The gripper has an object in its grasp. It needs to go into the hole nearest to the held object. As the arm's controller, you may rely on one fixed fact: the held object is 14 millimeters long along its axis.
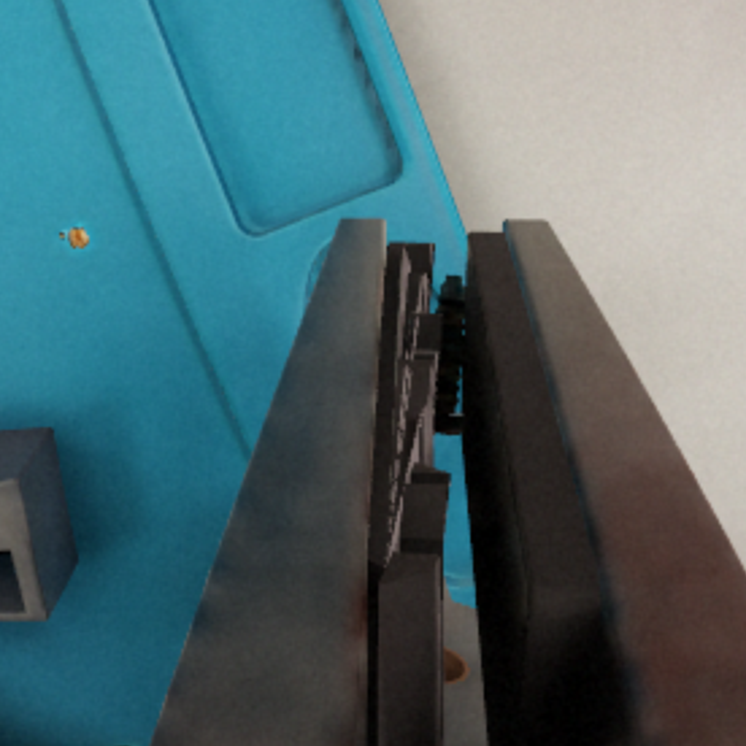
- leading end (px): (439, 434)
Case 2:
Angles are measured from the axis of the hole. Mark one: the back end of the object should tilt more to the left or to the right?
right
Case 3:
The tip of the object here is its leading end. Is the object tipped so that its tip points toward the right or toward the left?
Its tip points toward the right.
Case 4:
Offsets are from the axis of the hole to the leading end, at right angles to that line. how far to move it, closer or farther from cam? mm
closer, 3.2 mm
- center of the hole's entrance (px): (428, 662)
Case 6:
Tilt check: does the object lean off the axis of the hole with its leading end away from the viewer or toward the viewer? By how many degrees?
13 deg toward
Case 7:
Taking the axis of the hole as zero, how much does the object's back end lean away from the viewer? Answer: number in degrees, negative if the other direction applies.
13
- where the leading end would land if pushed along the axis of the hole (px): (391, 634)
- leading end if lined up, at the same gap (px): (482, 457)
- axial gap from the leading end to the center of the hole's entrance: 20.6 mm
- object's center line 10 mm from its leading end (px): (452, 318)
